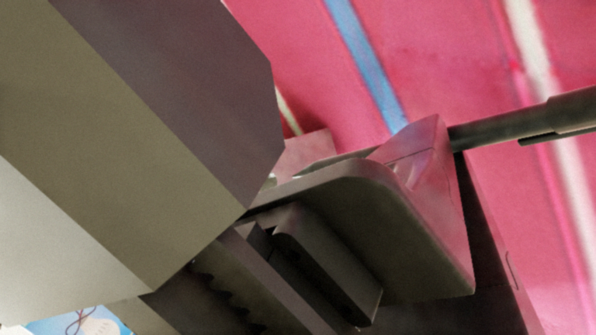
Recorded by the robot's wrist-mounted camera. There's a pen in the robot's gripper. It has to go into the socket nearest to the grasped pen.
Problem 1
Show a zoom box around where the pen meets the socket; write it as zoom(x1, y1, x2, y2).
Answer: zoom(230, 130, 330, 230)
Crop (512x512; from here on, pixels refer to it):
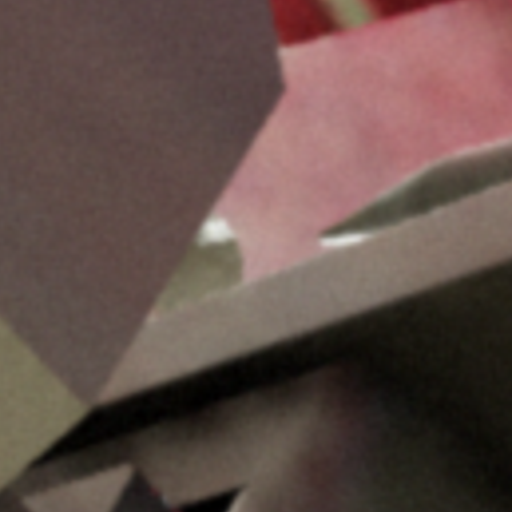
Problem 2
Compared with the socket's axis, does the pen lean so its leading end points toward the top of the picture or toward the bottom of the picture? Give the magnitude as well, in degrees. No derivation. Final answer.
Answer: Down, 1°
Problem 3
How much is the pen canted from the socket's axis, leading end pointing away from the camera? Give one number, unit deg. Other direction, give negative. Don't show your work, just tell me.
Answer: -6
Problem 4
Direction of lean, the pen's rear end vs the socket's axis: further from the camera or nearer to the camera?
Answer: Further
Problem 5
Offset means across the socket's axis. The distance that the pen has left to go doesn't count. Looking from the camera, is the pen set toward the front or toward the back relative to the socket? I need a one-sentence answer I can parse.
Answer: It is set toward the back.
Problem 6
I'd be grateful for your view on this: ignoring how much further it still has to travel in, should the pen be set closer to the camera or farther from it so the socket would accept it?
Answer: closer
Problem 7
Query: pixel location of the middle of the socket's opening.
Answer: (191, 265)
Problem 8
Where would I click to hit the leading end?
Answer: (322, 238)
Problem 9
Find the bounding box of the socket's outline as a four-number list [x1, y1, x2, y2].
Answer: [138, 205, 243, 325]
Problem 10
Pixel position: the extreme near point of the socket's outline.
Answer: (139, 275)
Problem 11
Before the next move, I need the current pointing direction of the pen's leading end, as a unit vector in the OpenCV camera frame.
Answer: [-0.62, 0.16, 0.77]
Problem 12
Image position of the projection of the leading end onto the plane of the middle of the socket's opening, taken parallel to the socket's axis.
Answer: (229, 257)
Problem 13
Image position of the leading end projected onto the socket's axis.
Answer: (283, 246)
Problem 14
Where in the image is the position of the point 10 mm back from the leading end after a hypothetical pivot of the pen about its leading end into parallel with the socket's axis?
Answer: (398, 223)
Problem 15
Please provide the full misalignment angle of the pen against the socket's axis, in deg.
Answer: 6°
